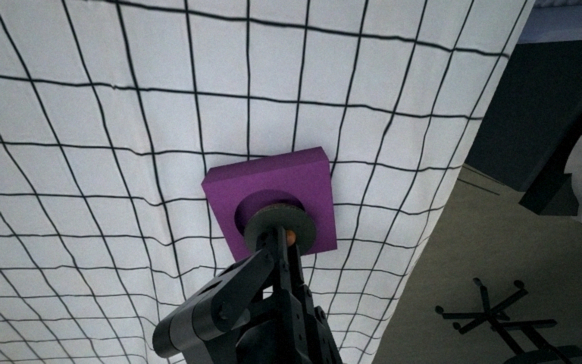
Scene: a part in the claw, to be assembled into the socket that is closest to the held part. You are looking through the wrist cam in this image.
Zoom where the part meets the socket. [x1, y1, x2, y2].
[200, 160, 370, 330]
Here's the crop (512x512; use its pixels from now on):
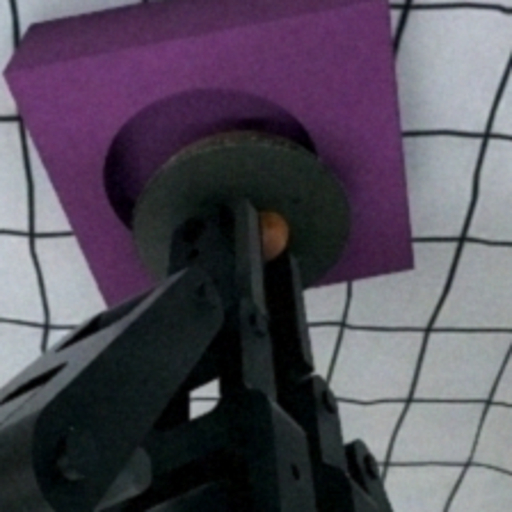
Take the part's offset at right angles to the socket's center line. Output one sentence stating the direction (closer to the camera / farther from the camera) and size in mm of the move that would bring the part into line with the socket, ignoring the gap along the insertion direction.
Move it 8.4 mm closer to the camera.
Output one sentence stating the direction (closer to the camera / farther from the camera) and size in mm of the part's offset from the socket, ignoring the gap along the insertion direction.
The part is 8.4 mm farther from the camera.
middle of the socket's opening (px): (213, 180)
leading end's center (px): (241, 204)
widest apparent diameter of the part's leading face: 183 px
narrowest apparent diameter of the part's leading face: 141 px
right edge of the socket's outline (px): (320, 175)
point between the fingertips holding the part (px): (238, 260)
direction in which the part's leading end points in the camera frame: [-0.08, -0.48, 0.87]
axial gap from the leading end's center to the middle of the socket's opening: 1.1 mm
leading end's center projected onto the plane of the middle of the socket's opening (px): (241, 201)
